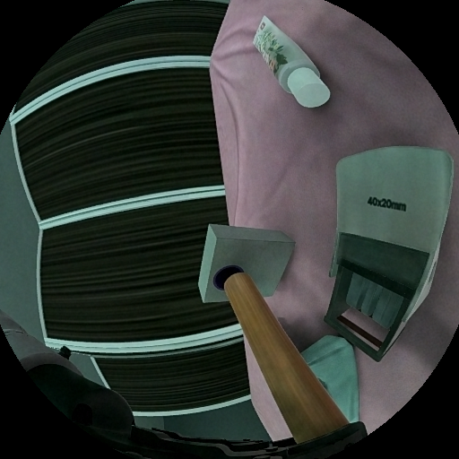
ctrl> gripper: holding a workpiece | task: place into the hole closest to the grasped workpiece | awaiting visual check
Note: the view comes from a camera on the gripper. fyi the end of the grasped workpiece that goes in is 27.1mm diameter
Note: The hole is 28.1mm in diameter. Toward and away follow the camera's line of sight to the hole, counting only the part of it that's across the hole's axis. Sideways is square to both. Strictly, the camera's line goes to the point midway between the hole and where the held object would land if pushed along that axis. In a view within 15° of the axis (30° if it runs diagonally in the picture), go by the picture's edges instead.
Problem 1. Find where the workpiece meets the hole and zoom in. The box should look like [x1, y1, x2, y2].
[170, 220, 310, 360]
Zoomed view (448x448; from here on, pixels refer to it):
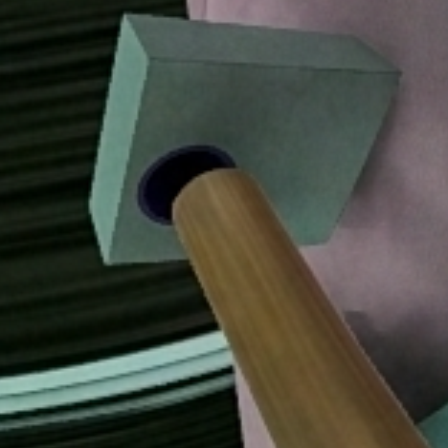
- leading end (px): (215,201)
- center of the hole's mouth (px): (188,187)
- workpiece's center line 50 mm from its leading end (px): (286,336)
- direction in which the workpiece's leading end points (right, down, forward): [-0.29, -0.40, 0.87]
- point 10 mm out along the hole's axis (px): (198,208)
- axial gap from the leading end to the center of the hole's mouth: 12.3 mm
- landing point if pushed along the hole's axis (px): (201,175)
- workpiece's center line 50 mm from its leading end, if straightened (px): (290,335)
